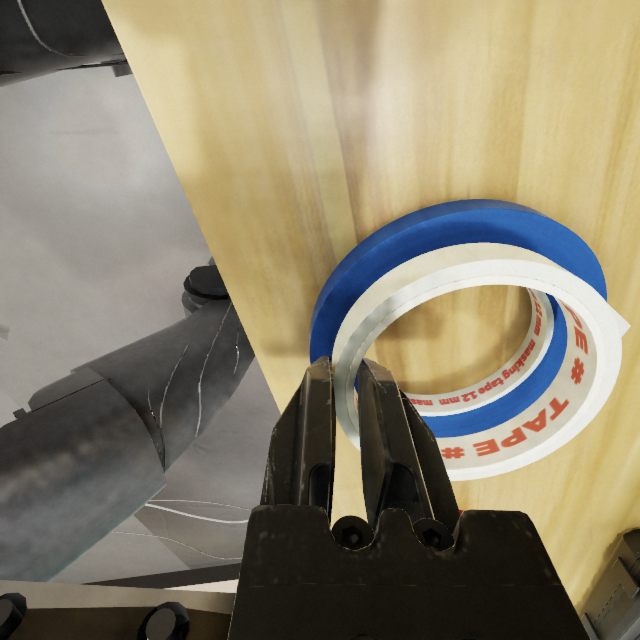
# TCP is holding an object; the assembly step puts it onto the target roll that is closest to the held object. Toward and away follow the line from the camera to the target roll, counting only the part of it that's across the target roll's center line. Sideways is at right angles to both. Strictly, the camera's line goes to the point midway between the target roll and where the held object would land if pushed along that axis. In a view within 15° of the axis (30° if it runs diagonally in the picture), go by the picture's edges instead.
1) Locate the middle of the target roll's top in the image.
(452, 352)
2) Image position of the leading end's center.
(459, 361)
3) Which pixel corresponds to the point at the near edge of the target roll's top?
(390, 236)
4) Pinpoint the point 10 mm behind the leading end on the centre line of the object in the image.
(469, 379)
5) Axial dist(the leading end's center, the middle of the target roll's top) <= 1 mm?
no
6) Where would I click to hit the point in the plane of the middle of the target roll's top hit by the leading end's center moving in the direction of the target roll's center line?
(445, 335)
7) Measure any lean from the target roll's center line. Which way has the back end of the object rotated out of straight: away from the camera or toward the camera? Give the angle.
Toward the camera, 6°
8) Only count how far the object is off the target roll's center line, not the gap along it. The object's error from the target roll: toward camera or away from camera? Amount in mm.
Toward camera, 10.1 mm.
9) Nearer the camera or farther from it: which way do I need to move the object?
Farther from it.
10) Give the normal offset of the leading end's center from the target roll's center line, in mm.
10.1
